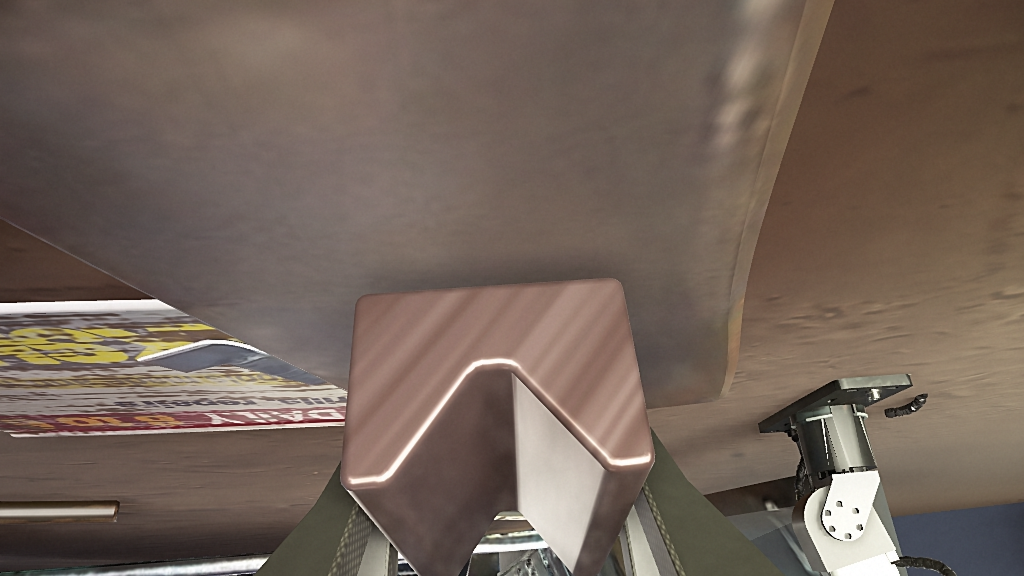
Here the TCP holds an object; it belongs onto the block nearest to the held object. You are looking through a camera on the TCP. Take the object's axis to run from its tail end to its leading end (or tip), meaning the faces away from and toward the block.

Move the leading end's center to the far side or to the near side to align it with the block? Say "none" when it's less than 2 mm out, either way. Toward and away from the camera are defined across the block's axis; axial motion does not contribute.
near side
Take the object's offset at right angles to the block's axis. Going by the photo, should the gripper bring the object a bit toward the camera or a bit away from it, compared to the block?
A bit toward the camera, 8.8 mm.
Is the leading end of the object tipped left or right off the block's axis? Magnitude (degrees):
0 degrees
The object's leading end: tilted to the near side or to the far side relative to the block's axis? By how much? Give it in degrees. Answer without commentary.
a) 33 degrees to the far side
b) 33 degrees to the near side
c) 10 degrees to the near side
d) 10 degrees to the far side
d
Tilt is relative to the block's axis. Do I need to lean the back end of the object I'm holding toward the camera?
No.
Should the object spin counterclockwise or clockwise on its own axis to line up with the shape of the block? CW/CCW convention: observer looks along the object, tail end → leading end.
counterclockwise
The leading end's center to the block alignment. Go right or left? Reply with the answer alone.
right
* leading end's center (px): (499, 391)
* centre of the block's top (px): (502, 332)
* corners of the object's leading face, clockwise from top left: (355, 291), (620, 274), (584, 450), (426, 461)
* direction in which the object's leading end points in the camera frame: [-0.06, -0.83, 0.56]
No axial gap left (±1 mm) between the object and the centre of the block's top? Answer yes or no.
no
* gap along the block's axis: 13.0 mm
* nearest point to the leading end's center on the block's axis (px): (505, 381)
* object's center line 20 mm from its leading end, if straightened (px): (503, 470)
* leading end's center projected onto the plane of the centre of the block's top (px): (496, 343)
